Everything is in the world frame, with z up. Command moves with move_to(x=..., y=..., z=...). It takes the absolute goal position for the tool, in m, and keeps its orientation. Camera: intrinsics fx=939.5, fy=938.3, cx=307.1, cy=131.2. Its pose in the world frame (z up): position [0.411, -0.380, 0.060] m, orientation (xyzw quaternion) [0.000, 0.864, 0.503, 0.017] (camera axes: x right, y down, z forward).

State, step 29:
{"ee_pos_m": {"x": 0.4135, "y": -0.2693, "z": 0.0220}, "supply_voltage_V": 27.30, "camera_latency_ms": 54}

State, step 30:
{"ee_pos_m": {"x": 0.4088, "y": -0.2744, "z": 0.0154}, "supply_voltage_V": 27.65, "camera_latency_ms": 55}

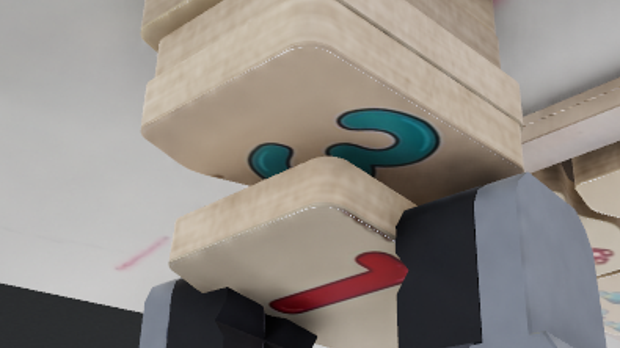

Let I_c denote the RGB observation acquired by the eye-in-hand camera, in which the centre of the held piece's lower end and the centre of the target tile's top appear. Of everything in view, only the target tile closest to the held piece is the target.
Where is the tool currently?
{"x": 0.4088, "y": -0.2744, "z": 0.0154}
